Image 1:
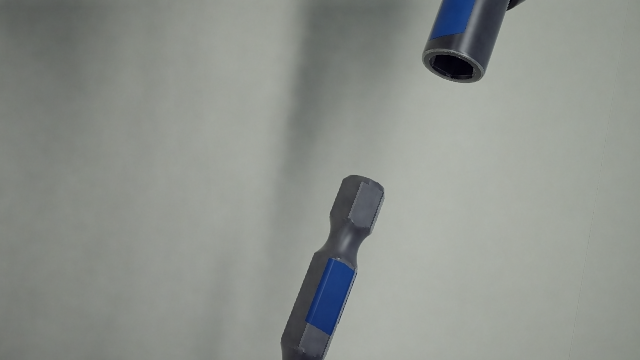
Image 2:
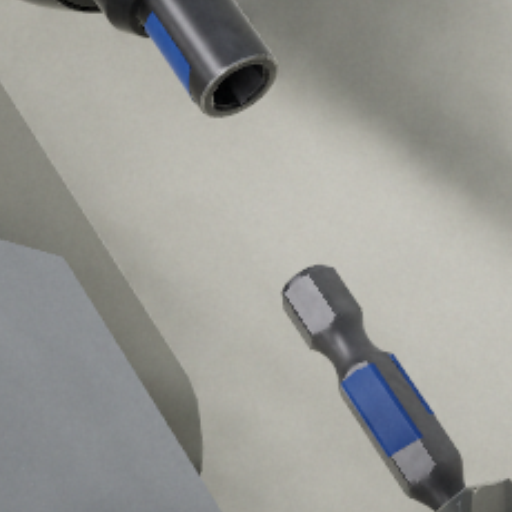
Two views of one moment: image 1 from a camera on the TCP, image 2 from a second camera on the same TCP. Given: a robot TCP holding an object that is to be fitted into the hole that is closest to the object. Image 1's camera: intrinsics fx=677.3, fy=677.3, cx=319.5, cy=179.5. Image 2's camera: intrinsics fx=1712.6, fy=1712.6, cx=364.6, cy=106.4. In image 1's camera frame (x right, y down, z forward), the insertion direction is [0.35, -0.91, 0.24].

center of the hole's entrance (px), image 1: (452,67)
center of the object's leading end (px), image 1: (366,181)
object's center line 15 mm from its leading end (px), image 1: (330,277)
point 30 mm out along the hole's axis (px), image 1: (389,244)
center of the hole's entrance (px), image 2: (240,87)
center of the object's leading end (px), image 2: (303,280)
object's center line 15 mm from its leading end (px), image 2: (377,391)
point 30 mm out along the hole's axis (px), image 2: (383,293)
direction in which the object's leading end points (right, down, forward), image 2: [-0.53, -0.73, 0.43]
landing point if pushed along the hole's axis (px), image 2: (200,126)
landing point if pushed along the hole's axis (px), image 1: (415,48)

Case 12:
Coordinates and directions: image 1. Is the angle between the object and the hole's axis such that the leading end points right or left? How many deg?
1° right

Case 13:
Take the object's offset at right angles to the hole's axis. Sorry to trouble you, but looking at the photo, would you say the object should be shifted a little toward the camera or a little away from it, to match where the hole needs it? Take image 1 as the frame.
away

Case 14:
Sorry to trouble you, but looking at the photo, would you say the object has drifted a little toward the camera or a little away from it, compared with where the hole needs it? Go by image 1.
toward

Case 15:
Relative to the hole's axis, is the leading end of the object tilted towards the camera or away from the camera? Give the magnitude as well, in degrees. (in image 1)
1° towards

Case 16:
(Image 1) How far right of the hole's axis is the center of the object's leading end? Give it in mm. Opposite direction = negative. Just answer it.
-6.3
